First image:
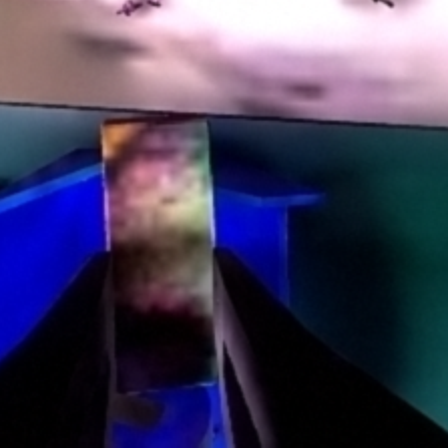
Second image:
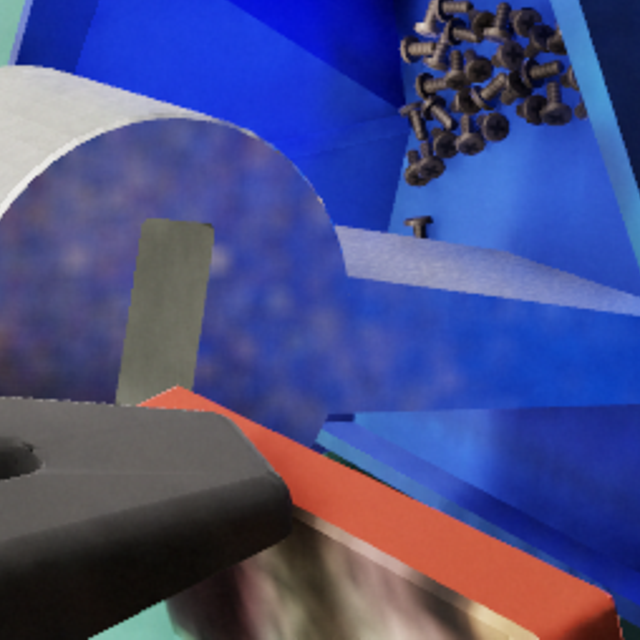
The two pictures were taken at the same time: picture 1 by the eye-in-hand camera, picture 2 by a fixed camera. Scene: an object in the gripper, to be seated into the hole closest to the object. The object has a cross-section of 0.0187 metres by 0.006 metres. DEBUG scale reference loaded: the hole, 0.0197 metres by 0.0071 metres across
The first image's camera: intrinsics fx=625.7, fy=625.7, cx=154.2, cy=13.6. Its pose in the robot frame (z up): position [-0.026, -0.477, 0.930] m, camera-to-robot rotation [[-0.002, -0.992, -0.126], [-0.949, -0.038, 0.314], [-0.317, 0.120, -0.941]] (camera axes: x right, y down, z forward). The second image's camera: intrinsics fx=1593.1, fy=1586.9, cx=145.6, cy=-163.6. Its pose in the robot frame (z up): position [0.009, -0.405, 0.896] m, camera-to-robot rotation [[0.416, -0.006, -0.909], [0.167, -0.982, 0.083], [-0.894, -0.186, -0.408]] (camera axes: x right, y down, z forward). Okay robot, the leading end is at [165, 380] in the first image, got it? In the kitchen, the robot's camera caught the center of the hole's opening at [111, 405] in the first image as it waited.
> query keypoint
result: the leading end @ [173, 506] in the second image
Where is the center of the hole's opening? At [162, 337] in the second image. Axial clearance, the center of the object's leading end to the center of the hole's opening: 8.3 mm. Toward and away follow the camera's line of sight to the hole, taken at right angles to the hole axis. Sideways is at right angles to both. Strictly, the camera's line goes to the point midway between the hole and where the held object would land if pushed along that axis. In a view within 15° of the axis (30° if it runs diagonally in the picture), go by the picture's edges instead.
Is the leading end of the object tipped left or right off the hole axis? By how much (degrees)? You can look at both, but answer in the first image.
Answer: Right, 1°
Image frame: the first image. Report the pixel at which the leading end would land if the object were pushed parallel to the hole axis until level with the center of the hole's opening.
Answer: [166, 423]
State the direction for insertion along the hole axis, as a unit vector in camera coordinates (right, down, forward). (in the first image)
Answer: [0.02, 0.99, 0.12]
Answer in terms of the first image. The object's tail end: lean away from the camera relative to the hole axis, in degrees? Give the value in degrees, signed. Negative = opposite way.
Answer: +5
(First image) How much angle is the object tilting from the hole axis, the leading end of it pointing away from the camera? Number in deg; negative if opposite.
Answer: -5
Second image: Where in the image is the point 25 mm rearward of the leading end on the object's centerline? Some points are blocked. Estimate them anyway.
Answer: [365, 624]
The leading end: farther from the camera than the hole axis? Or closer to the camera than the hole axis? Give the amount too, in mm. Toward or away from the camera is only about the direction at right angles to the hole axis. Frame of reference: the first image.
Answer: Closer, 5 mm
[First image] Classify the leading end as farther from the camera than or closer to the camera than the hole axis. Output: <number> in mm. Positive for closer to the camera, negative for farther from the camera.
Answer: +5
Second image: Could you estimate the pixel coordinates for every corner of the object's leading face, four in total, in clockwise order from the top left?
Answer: [113, 411], [177, 380], [232, 599], [169, 634]
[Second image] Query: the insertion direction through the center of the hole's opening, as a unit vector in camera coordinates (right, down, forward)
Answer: [-0.42, 0.02, 0.91]
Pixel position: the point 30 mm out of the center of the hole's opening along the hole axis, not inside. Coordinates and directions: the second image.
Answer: [352, 453]
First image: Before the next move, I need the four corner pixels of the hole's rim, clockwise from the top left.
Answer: [71, 382], [167, 403], [155, 431], [55, 407]
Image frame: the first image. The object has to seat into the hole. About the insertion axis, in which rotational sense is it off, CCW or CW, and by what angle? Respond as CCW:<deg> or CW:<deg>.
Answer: CCW:24
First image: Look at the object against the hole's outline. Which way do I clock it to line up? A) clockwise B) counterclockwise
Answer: A
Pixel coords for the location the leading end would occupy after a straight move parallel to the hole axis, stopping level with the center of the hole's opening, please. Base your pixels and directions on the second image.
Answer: [130, 471]
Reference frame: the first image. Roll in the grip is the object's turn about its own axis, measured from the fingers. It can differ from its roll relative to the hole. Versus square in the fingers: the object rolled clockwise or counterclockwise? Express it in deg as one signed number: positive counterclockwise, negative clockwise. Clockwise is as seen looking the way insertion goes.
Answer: +6
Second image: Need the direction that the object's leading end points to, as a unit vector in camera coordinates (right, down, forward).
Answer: [-0.49, 0.06, 0.87]
